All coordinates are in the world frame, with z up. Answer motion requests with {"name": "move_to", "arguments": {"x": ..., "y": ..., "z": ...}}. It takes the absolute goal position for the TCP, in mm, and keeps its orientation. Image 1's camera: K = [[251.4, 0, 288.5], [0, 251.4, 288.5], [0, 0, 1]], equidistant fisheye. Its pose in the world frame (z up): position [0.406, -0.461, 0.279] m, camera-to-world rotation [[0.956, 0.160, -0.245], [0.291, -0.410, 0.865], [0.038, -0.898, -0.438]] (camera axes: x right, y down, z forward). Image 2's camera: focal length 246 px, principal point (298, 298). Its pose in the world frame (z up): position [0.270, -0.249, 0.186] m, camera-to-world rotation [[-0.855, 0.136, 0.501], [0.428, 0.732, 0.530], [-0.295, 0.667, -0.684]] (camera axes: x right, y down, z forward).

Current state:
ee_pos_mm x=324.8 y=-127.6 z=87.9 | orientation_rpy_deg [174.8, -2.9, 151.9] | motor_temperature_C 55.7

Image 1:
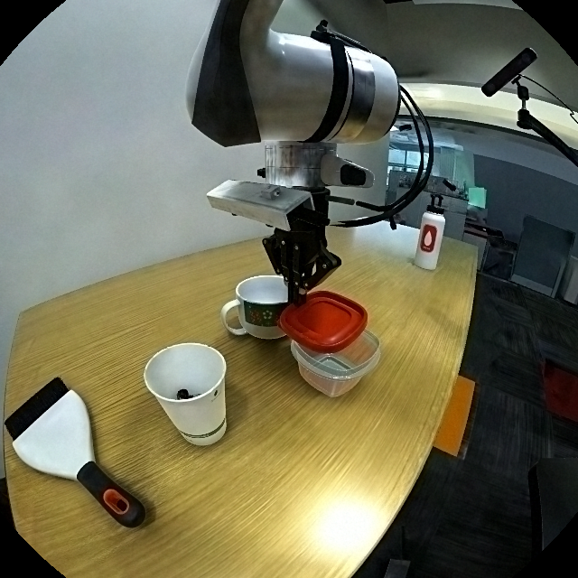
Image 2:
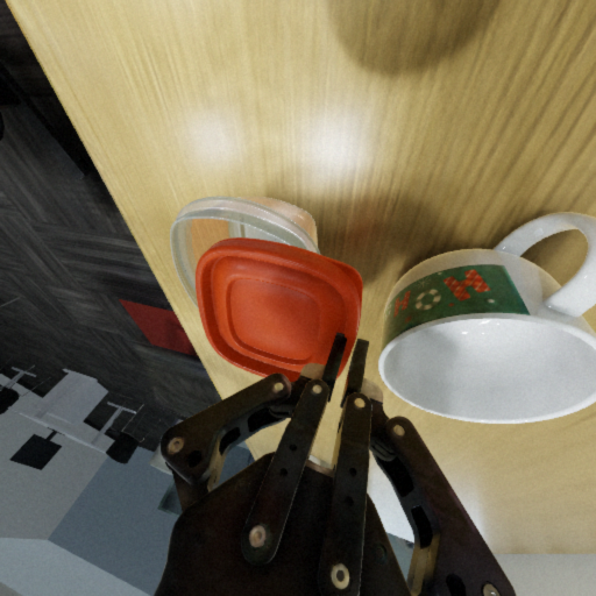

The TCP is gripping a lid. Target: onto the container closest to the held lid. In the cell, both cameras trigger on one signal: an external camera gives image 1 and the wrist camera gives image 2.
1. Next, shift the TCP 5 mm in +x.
{"name": "move_to", "arguments": {"x": 329.8, "y": -127.6, "z": 87.9}}
